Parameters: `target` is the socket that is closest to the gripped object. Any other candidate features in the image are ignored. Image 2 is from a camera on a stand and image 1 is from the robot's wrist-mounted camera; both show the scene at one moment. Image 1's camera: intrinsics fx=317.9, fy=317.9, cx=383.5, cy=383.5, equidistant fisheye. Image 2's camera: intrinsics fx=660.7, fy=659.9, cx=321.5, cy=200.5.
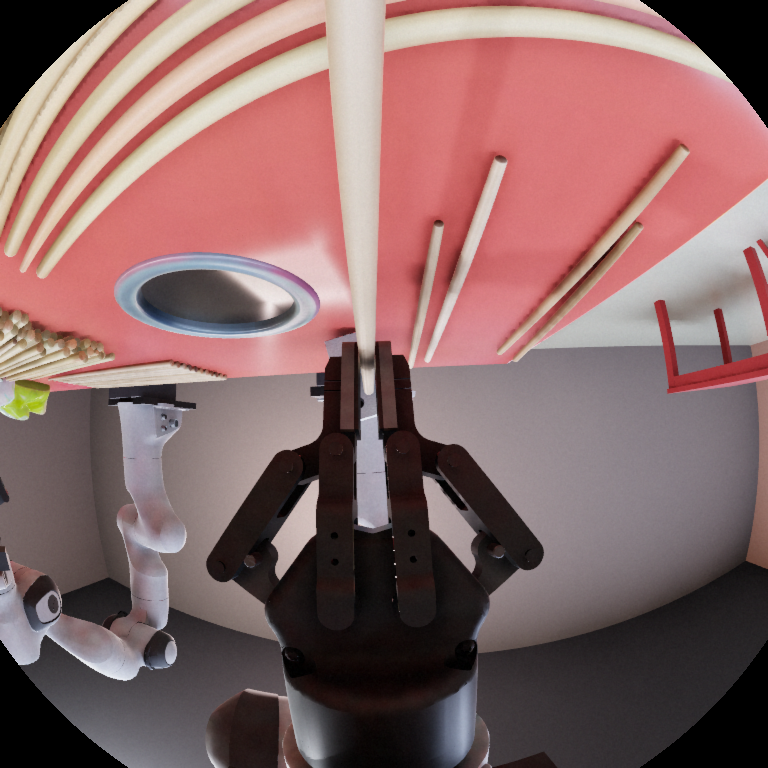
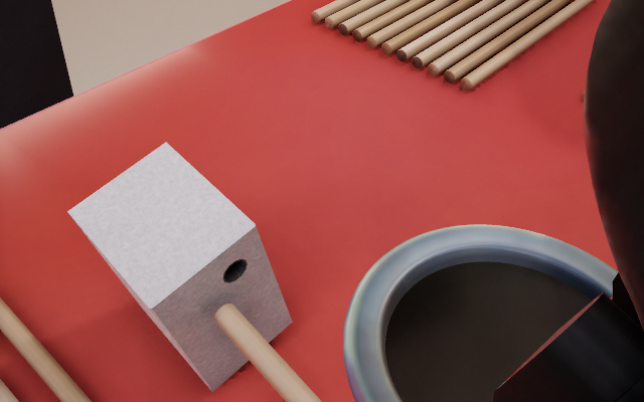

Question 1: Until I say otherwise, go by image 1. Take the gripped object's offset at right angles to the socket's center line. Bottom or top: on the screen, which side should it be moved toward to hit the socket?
bottom

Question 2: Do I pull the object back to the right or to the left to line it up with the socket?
left

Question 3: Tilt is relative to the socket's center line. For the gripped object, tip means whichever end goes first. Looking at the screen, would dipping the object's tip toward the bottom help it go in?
No

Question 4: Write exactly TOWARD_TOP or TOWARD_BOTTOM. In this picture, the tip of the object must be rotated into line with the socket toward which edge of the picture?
TOWARD_TOP
